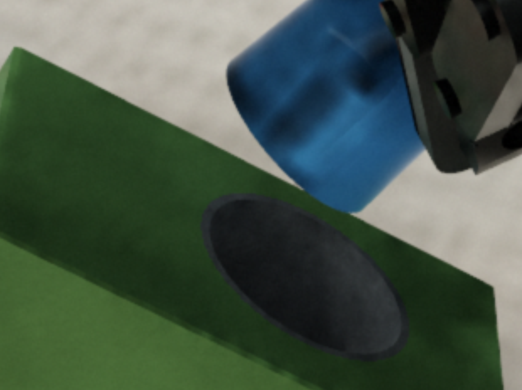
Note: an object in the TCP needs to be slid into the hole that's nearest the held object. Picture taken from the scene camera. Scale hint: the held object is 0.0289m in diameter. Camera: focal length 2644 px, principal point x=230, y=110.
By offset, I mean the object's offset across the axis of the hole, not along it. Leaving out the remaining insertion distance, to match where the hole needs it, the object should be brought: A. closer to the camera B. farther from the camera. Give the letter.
A
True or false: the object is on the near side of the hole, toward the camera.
False
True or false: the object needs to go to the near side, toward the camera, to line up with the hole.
True
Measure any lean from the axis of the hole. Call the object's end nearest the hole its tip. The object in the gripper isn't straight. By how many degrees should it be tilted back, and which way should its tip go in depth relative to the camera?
6°, tip away from the camera
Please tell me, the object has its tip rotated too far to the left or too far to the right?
Too far to the left.
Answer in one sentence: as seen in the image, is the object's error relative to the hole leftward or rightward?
Its error is leftward.
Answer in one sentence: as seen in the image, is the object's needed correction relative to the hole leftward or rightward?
Its needed correction is rightward.
